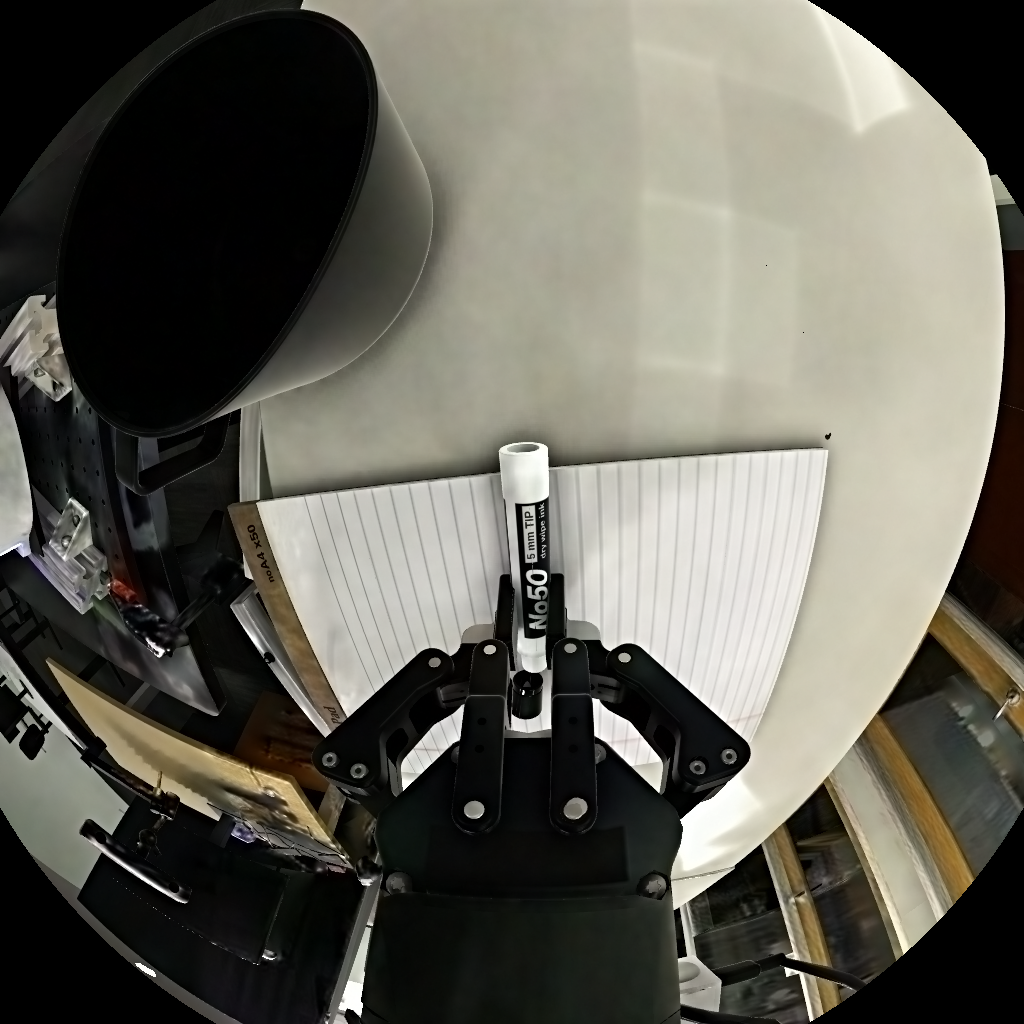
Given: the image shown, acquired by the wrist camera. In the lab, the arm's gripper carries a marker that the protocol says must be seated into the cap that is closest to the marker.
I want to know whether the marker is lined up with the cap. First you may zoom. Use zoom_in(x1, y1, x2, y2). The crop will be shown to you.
zoom_in(470, 580, 590, 700)
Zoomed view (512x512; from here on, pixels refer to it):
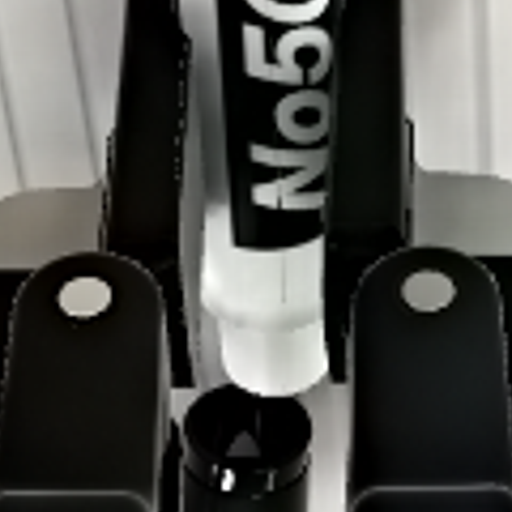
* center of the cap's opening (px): (247, 424)
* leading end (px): (276, 358)
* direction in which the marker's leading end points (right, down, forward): [0.07, 0.91, 0.41]
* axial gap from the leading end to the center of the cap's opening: 12.9 mm
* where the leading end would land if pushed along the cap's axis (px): (268, 435)
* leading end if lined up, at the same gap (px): (254, 348)
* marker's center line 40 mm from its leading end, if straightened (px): (302, 73)
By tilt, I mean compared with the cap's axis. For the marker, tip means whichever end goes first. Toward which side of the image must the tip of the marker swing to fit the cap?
Left
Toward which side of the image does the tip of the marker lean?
Right
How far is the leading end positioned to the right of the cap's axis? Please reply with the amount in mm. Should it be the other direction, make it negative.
2.6
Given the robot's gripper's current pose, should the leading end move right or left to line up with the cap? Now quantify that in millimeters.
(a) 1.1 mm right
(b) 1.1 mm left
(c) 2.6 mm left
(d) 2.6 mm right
c
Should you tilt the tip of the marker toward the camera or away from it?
toward
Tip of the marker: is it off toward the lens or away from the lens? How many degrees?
Away from the lens, 2°
